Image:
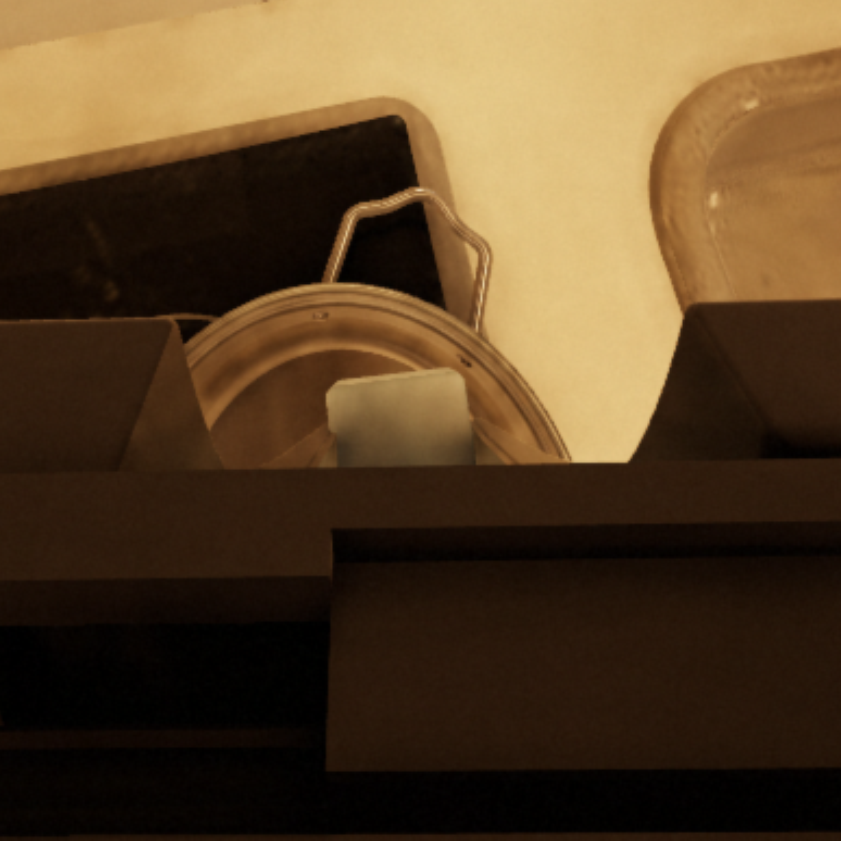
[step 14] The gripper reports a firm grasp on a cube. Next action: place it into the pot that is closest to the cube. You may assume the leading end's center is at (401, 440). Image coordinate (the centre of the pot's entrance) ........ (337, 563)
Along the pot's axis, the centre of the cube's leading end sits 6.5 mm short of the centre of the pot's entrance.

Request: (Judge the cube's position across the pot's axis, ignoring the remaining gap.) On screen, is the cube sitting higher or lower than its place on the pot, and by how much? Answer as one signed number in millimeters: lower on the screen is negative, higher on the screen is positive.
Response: +21.4 mm

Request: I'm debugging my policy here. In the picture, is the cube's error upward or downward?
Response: Upward

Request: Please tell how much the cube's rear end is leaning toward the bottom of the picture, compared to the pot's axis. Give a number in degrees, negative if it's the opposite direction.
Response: 1

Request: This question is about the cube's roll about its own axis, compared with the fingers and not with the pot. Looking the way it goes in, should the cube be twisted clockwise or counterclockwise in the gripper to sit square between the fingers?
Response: It should be twisted clockwise in the gripper.

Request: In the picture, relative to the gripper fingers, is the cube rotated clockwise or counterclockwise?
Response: It's rotated counterclockwise.

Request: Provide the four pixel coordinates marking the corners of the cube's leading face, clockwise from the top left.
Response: (332, 380), (453, 365), (474, 503), (345, 519)

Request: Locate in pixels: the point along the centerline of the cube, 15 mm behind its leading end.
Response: (402, 452)

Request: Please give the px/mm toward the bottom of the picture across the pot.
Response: 6.2

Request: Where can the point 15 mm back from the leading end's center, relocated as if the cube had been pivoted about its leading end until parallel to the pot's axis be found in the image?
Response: (404, 450)

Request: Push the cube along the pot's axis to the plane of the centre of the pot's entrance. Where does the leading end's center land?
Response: (399, 436)
